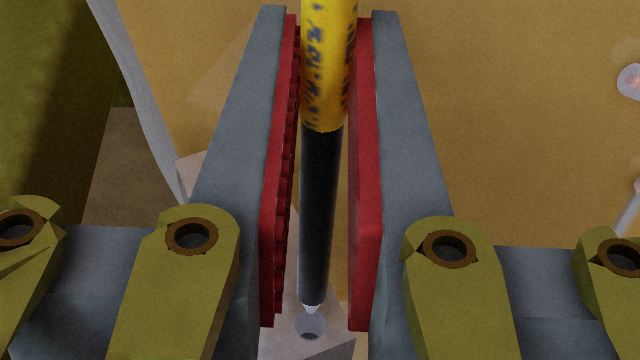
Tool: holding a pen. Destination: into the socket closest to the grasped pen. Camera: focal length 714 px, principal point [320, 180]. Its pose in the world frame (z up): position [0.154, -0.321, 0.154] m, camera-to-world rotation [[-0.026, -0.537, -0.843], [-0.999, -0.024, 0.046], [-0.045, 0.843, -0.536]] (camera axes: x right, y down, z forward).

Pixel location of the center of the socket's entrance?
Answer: [310, 324]

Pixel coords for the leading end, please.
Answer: [310, 312]

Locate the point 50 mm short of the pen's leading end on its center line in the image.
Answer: [315, 228]

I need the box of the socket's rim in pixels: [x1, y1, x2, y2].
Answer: [294, 309, 326, 339]

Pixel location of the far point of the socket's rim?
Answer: [311, 309]

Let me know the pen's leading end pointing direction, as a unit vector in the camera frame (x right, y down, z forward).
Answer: [-0.04, 0.58, 0.81]

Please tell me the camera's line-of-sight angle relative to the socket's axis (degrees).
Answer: 21°

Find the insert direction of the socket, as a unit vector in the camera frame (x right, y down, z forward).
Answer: [-0.04, 0.53, 0.84]

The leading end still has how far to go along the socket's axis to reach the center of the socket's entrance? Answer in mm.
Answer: 1.1 mm

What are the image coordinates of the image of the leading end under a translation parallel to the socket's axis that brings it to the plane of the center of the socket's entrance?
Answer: [310, 313]

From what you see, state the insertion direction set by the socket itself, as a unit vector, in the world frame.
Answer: [-1.00, 0.06, 0.00]

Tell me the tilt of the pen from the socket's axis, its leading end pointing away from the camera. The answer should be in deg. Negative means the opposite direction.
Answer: -3

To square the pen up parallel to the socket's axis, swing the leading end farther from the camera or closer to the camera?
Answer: farther

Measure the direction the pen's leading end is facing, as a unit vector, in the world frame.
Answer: [-1.00, 0.06, 0.06]

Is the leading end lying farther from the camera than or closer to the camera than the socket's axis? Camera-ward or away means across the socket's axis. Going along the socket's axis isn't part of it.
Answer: farther

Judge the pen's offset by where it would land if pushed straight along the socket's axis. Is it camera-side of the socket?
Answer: No.

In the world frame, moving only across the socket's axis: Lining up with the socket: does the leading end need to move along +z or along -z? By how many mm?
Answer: +z, 3.7 mm
